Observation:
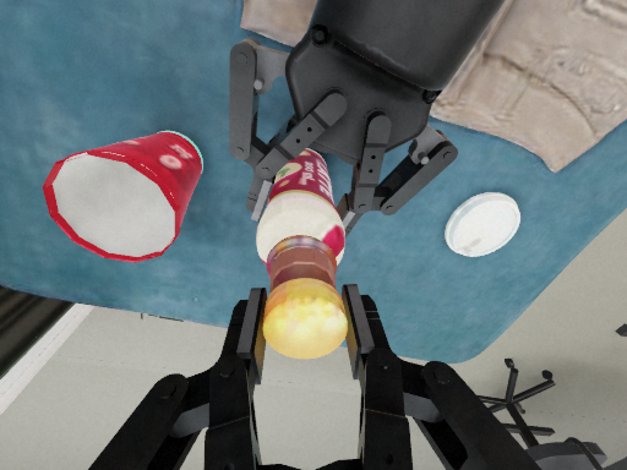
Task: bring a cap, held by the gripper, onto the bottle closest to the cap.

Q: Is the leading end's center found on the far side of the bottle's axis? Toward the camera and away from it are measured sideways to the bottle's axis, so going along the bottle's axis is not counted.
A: yes
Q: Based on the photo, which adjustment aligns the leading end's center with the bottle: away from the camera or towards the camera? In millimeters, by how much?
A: 9.4 mm towards
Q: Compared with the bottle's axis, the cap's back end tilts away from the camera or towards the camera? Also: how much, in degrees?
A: 6° towards
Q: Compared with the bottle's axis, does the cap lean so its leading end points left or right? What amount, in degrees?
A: 1° right
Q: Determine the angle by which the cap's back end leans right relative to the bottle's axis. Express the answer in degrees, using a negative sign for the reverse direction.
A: -1
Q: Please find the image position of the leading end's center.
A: x=304, y=307
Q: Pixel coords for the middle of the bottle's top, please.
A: x=302, y=287
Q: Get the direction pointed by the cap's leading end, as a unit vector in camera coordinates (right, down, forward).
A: [-0.05, -0.43, 0.90]
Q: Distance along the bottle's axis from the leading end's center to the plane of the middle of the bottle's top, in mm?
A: 4.4 mm
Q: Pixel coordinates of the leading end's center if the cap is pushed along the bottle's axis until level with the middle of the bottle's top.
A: x=303, y=301
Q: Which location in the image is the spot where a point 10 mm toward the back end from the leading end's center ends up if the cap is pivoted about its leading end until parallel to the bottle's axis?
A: x=304, y=323
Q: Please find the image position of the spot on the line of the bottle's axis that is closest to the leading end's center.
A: x=303, y=293
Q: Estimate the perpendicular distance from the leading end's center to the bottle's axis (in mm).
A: 9.4
